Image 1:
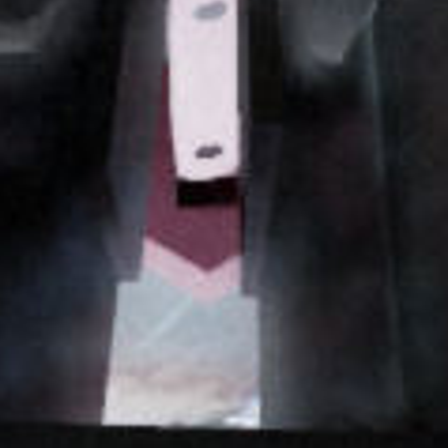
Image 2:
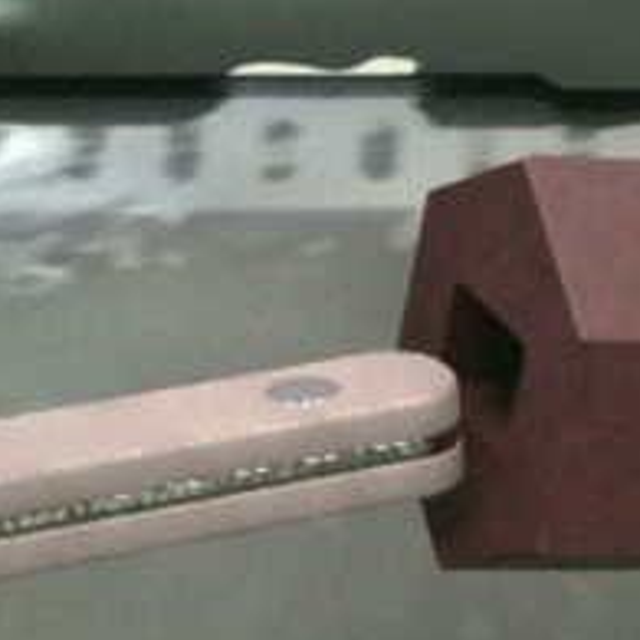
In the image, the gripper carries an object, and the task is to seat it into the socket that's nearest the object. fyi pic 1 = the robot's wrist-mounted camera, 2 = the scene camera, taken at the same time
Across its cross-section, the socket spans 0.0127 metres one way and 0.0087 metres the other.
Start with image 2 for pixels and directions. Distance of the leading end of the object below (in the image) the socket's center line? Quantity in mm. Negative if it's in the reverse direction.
+3.4
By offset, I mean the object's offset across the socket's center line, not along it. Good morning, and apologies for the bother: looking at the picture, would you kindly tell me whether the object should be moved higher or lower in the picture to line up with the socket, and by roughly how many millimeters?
Higher, by 3.4 mm
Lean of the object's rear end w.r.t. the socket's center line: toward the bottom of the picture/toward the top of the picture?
Down
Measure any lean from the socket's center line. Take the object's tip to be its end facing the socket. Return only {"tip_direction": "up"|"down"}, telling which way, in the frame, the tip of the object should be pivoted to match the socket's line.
{"tip_direction": "down"}
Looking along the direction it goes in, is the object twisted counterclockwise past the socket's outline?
Yes.
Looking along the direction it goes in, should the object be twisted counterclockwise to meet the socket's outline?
No.
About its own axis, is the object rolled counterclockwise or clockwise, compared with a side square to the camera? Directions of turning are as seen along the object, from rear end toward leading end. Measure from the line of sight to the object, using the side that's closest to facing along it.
Clockwise
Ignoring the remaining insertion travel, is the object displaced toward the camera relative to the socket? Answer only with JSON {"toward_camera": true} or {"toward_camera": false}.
{"toward_camera": false}
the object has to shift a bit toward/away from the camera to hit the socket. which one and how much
toward, 1.4 mm
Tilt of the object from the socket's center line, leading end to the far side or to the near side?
Near side
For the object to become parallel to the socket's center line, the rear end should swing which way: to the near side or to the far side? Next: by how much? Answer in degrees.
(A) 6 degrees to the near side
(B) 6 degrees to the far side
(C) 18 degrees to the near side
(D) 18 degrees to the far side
A
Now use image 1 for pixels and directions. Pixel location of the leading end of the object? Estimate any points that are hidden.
(205, 161)
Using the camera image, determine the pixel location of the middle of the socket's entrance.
(206, 182)
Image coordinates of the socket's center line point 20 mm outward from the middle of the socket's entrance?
(205, 155)
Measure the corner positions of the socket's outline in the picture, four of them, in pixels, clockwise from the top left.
(172, 160), (238, 158), (240, 205), (173, 207)
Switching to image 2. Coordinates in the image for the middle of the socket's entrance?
(479, 366)
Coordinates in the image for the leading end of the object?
(454, 413)
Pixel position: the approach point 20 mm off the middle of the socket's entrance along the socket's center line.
(221, 361)
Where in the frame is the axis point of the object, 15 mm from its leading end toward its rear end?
(257, 449)
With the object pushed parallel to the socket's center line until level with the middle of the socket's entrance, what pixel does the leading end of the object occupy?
(470, 414)
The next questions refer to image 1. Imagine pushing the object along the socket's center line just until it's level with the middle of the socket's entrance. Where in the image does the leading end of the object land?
(205, 162)
